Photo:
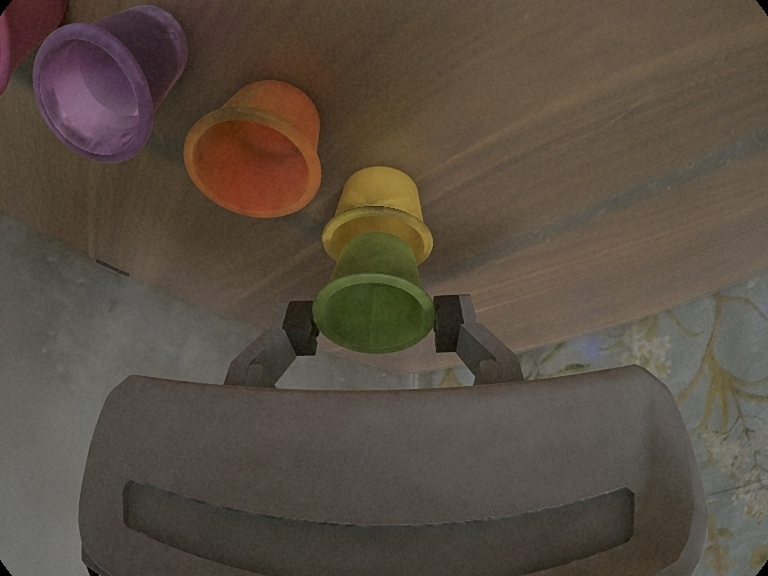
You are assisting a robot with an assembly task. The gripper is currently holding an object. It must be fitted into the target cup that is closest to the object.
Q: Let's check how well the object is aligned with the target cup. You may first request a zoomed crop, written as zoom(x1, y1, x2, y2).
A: zoom(270, 170, 490, 390)
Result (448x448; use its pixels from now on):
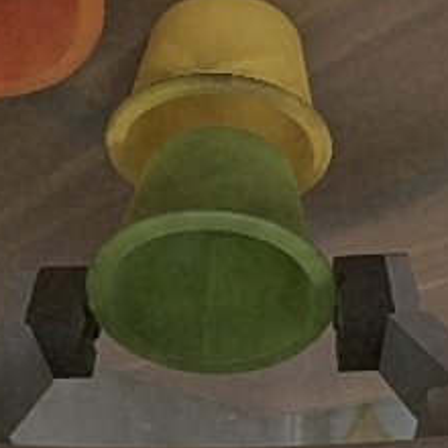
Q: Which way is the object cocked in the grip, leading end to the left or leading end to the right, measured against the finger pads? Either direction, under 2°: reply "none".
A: none
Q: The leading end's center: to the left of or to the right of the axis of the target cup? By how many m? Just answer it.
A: 0.001 m right
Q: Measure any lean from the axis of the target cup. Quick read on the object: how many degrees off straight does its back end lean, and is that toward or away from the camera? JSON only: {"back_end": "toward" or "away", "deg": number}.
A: {"back_end": "toward", "deg": 18}
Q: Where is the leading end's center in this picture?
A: [218, 185]
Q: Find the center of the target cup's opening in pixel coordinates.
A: [217, 157]
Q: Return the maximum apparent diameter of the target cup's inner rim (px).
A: 191
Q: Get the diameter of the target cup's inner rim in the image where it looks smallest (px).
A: 110
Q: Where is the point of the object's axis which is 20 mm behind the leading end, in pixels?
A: [214, 244]
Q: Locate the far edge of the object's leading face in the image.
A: [214, 240]
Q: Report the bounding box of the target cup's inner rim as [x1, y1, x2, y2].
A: [123, 95, 313, 206]
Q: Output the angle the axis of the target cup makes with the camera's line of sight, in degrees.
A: 55
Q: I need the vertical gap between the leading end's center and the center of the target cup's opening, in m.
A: 0.009
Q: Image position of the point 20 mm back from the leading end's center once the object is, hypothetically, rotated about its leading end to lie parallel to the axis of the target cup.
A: [213, 261]
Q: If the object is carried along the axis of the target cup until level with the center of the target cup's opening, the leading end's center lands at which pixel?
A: [220, 156]
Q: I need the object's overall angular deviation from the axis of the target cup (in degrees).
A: 18
